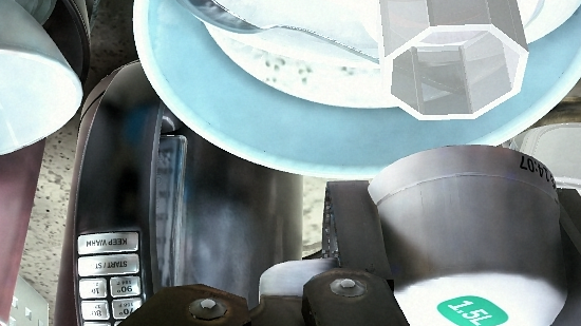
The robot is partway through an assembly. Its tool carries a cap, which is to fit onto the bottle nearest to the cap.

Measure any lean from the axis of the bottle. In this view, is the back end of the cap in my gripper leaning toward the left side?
Yes
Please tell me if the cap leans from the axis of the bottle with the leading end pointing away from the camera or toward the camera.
Toward
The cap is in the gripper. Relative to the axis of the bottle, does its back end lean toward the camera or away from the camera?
Away
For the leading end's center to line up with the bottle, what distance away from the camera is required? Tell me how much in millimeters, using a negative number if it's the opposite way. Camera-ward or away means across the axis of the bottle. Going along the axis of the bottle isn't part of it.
-11
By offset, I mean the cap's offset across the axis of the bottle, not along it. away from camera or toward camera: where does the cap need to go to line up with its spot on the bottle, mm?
toward camera, 11 mm
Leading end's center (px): (458, 193)
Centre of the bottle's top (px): (453, 75)
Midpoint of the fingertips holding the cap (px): (443, 235)
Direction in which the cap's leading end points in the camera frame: [0.05, -0.83, 0.55]
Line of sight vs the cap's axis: 60°
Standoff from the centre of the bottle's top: 17 mm
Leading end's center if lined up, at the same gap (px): (465, 150)
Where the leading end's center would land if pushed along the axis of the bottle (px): (447, 118)
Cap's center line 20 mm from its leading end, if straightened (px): (474, 295)
